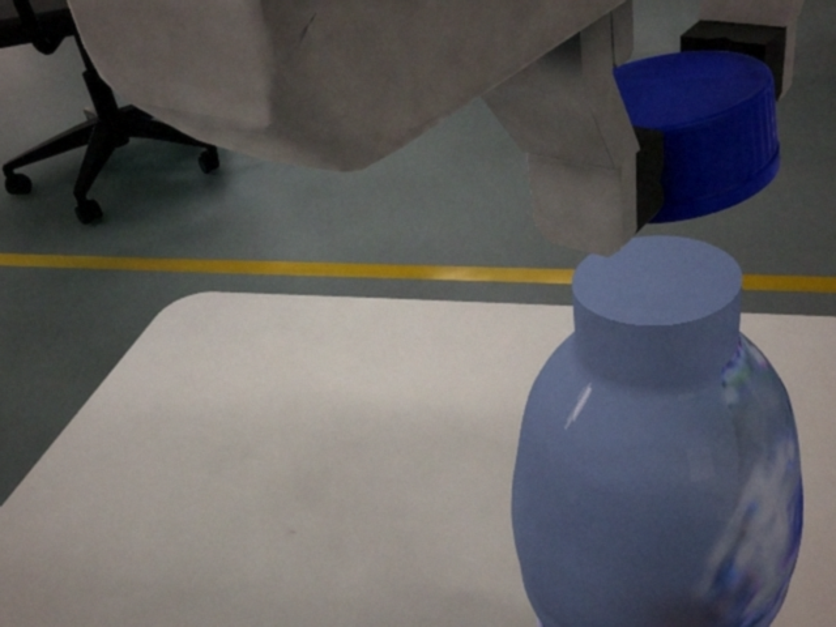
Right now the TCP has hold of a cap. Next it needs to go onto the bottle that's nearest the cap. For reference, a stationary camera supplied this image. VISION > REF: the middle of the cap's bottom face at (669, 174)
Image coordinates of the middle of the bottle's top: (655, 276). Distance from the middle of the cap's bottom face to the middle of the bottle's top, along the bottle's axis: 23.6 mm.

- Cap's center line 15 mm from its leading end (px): (660, 102)
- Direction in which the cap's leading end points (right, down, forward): [0.25, 0.82, 0.51]
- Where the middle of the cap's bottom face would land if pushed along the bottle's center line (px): (668, 273)
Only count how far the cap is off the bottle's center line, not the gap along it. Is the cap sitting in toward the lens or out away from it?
out
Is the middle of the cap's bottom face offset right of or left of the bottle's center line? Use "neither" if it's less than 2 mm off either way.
Right
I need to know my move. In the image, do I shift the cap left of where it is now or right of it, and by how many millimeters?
Left of it, 3 mm
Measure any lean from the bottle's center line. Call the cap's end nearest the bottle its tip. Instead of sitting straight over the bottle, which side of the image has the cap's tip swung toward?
Right
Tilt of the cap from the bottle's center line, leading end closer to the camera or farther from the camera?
Closer
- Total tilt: 8 degrees
